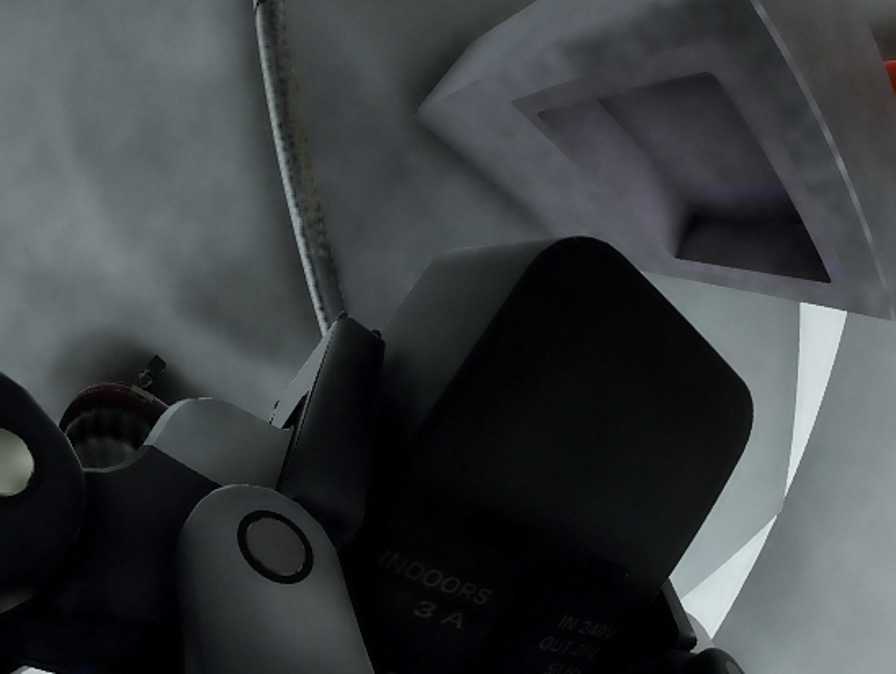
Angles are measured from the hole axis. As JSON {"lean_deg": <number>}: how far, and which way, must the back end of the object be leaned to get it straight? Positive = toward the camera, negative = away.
{"lean_deg": -5}
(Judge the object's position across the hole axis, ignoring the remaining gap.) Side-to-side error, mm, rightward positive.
-2.4 mm
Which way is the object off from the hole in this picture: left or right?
left
